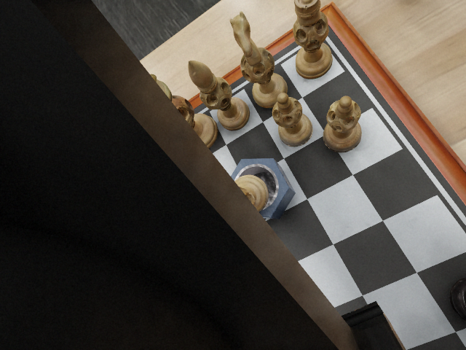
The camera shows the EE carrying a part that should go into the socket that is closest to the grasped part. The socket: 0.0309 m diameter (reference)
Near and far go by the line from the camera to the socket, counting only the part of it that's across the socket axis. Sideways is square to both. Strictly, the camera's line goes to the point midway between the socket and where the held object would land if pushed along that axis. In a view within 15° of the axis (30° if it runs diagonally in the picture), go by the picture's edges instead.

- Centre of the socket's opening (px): (255, 187)
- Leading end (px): (249, 194)
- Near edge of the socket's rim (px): (274, 195)
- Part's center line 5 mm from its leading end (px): (248, 195)
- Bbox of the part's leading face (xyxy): [230, 174, 268, 214]
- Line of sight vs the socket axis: 17°
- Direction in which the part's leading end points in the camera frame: [0.23, -0.07, 0.97]
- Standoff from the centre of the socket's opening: 5.1 mm
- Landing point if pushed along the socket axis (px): (251, 195)
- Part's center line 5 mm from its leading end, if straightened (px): (247, 193)

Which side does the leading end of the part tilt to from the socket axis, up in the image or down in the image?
Up

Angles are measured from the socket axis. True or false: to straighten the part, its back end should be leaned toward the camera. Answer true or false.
false

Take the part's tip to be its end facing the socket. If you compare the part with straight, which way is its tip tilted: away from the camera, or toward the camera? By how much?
Away from the camera, 12 degrees

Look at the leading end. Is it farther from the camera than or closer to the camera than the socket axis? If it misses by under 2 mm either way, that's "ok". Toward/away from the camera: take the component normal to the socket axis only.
ok
